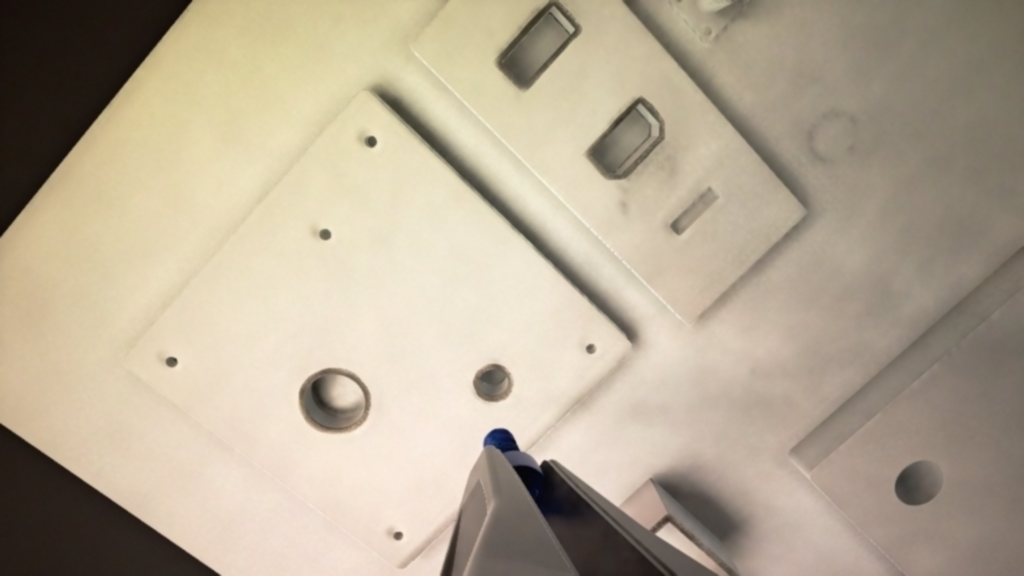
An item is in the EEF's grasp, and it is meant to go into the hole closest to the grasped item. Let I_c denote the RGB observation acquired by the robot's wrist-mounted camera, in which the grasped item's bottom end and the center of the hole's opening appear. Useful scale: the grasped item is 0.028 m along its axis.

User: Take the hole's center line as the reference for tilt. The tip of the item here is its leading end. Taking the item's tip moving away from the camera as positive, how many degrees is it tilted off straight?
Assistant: 6.7°

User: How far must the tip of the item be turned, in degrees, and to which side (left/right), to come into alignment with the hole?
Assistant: 6.8 degrees, right

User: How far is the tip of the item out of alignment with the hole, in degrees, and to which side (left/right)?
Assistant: 6.8 degrees, left
